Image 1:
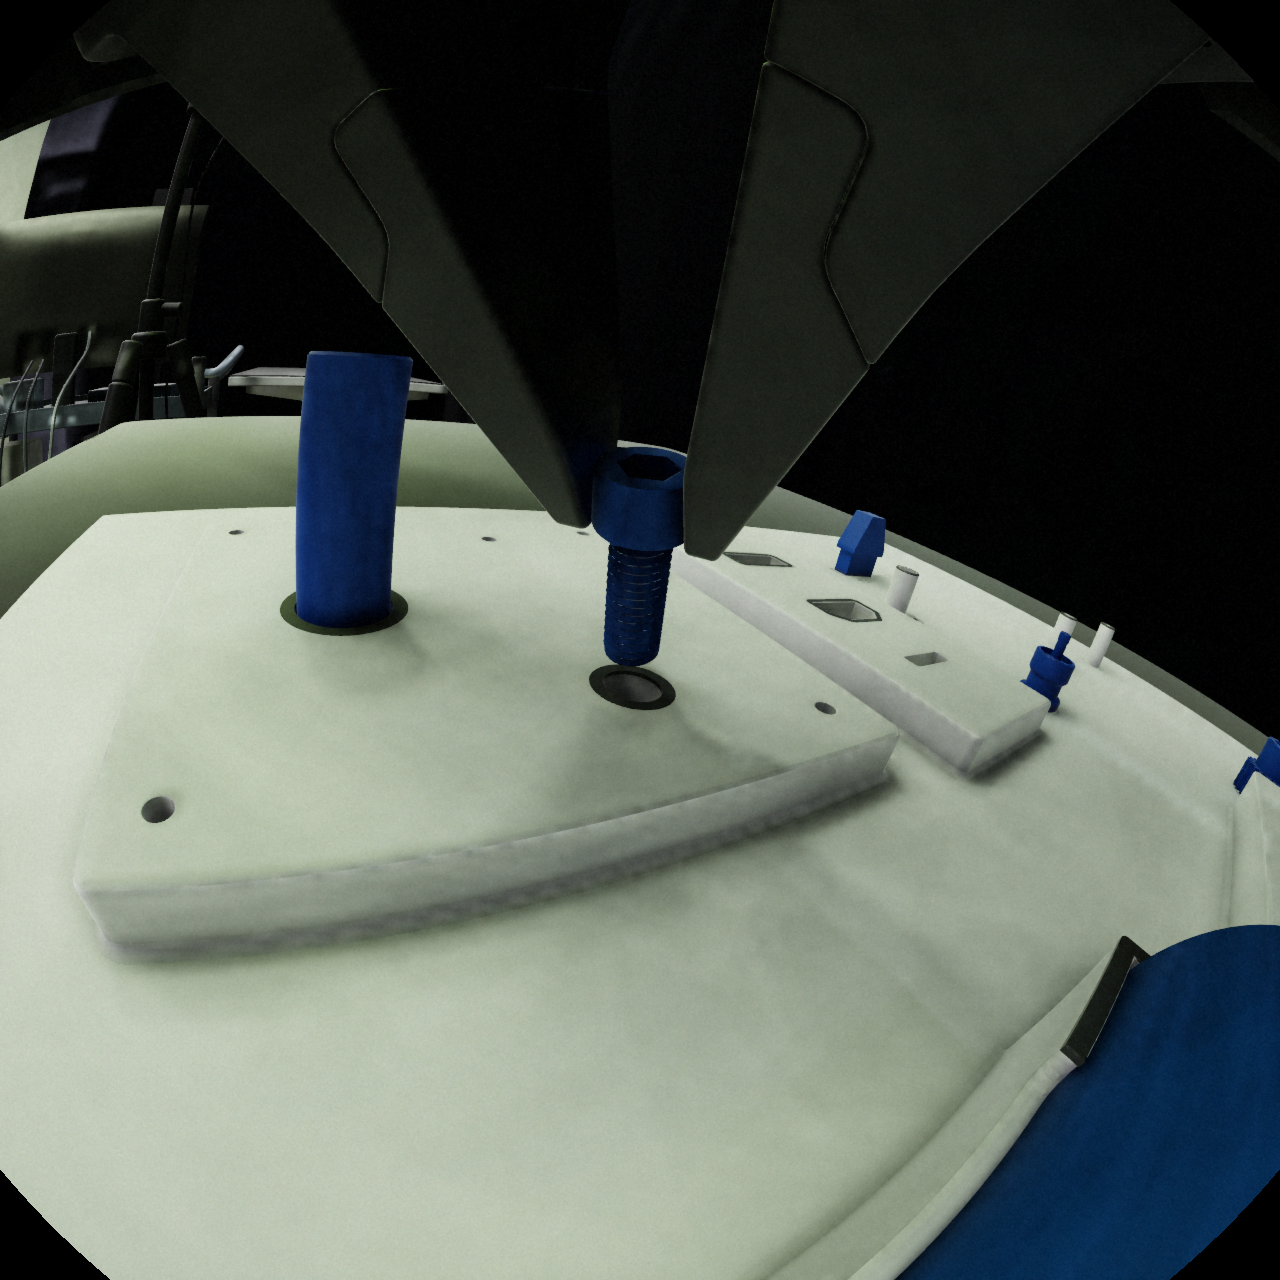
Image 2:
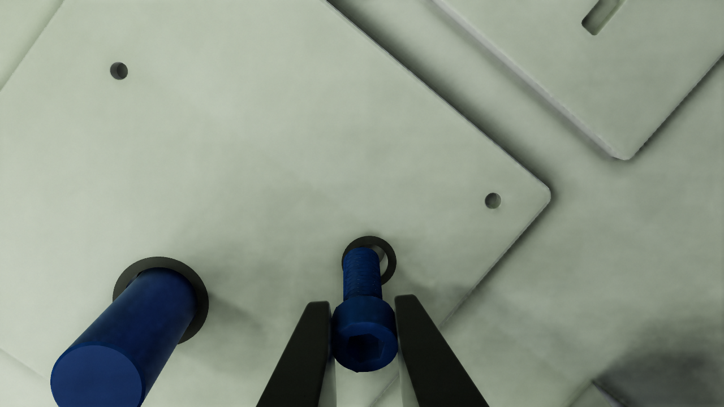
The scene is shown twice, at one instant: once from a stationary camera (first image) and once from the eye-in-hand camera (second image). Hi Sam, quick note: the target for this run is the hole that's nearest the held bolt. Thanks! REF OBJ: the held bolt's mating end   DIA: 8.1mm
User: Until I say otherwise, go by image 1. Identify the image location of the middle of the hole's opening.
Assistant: [632, 685]

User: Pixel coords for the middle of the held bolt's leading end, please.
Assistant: [631, 647]

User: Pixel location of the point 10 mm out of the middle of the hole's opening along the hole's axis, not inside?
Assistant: [647, 623]

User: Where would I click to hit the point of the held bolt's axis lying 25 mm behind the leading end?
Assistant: [646, 491]

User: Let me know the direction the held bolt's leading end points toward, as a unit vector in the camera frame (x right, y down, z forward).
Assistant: [-0.08, 0.75, 0.66]

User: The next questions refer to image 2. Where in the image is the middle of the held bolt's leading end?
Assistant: [361, 260]

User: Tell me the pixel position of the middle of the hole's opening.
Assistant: [369, 262]

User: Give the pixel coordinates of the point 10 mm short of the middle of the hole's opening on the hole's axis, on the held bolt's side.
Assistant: [371, 276]

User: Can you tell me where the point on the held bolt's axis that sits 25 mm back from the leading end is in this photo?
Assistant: [364, 336]

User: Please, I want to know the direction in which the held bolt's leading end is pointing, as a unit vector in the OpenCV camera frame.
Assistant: [-0.03, -0.50, 0.87]

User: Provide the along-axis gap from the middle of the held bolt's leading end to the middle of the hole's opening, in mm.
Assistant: 5 mm

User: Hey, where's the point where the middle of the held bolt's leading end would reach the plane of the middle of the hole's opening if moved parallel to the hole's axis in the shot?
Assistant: [360, 254]

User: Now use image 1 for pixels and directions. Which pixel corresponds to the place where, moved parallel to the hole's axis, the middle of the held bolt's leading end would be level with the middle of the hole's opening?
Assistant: [625, 676]

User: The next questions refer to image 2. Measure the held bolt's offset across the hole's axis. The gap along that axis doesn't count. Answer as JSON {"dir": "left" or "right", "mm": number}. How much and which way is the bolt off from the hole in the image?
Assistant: {"dir": "left", "mm": 2}

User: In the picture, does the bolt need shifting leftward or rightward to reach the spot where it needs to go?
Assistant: It needs shifting rightward.

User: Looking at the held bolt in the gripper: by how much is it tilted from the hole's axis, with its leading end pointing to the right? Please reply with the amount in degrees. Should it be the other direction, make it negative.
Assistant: 3.0

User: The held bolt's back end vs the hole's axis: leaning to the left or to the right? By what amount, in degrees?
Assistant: Left, 3.0°

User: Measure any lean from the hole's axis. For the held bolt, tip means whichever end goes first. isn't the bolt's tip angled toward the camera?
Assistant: yes

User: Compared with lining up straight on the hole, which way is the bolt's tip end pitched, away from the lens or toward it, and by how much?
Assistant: Toward the lens, 18.1°

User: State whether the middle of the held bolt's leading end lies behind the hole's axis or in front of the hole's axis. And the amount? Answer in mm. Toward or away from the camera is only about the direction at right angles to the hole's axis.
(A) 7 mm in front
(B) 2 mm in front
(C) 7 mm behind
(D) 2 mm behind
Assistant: B
